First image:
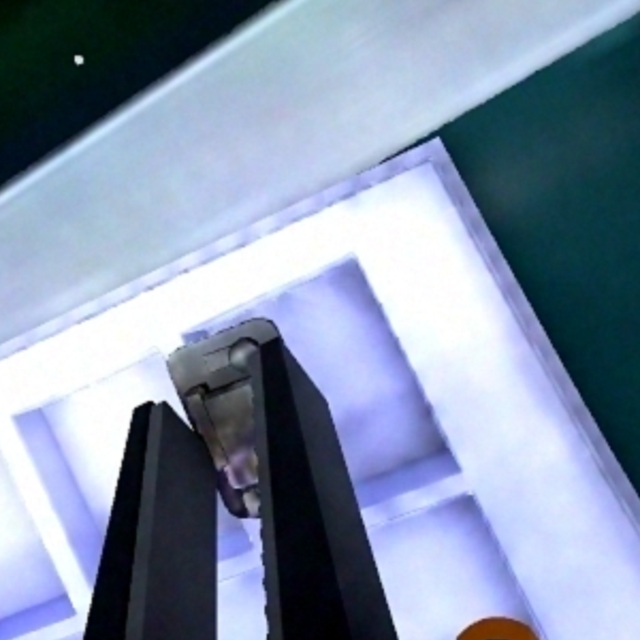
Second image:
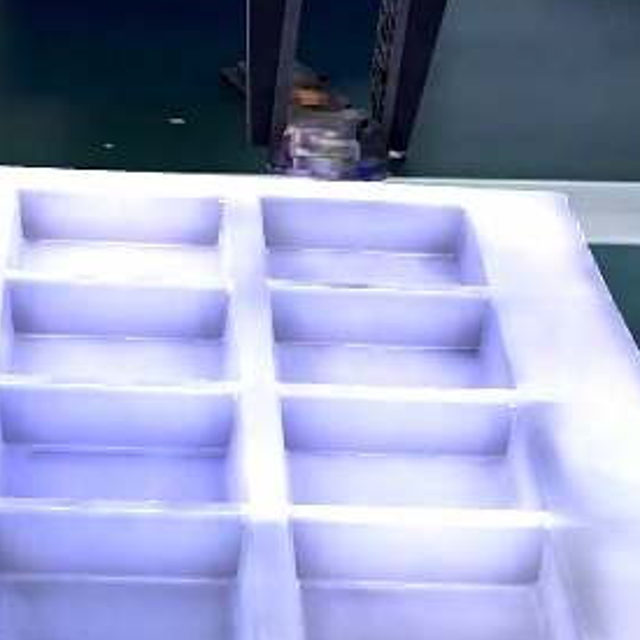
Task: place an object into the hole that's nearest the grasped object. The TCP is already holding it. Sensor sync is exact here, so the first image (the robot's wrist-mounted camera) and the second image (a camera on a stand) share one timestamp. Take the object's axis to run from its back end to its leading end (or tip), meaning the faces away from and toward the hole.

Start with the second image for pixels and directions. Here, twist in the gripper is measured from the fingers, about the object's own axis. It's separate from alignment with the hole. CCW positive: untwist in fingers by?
+5.3°

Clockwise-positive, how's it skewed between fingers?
+5.3°

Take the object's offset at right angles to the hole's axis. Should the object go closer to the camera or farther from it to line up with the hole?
Closer

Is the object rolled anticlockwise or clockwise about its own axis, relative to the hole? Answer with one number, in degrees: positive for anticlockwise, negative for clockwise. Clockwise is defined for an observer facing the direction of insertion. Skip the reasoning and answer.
-3.5

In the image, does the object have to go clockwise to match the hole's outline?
No.

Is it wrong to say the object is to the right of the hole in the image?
Yes

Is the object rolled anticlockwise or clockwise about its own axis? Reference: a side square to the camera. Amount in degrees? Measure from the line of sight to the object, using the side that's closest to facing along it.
0.4 degrees anticlockwise

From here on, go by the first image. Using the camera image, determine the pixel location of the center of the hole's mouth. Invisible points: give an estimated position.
[315, 399]

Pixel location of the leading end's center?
[251, 418]

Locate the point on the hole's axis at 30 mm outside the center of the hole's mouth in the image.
[293, 441]

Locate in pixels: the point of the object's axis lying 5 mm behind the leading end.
[246, 425]

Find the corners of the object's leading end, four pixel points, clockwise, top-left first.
[162, 353], [271, 310], [344, 485], [233, 520]

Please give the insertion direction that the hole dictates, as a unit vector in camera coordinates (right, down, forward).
[0.25, -0.08, 0.96]

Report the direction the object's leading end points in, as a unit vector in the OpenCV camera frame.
[0.23, -0.10, 0.97]

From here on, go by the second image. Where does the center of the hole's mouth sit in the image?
[370, 238]

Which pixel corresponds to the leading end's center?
[329, 148]

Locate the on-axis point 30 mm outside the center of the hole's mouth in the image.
[377, 107]

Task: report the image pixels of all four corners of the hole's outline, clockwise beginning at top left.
[258, 194], [466, 202], [488, 285], [265, 277]

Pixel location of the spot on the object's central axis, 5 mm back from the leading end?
[330, 126]

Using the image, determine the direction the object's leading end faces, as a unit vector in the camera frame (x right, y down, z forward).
[-0.09, 0.92, 0.39]

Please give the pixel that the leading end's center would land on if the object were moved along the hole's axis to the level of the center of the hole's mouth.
[325, 229]

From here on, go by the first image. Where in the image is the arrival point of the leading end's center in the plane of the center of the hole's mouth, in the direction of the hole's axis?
[269, 394]
